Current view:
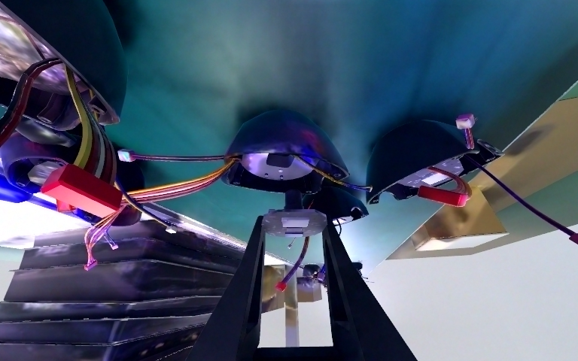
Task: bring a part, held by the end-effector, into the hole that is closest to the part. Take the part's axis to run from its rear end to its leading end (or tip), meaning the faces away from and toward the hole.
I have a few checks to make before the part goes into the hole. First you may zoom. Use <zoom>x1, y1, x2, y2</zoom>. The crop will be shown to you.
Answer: <zoom>250, 120, 370, 240</zoom>
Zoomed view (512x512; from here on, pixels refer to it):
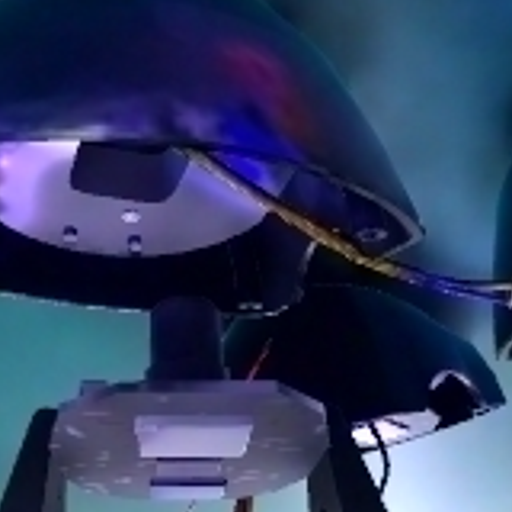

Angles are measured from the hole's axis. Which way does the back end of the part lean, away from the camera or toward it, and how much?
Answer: Away from the camera, 3 degrees.

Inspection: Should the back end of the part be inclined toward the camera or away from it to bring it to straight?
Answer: The back end should be inclined 3° toward the camera.

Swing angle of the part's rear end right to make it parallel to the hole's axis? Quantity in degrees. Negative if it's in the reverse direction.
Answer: 1

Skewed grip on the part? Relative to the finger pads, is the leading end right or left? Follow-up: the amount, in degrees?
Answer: 0 degrees

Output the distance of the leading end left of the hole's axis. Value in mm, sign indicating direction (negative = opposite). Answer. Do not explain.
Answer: -9.5

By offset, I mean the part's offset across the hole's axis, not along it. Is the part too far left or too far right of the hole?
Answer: right

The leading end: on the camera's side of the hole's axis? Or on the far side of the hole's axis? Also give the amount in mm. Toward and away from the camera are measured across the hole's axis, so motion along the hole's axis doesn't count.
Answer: Camera's side, 0.3 mm
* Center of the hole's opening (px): [129, 166]
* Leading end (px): [185, 307]
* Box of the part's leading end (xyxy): [150, 292, 220, 321]
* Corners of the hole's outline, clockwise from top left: [84, 120], [200, 140], [167, 206], [64, 190]
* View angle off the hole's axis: 52 degrees
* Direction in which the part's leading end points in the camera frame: [-0.01, -0.88, 0.47]
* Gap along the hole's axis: 30.1 mm
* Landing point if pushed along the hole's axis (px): [179, 164]
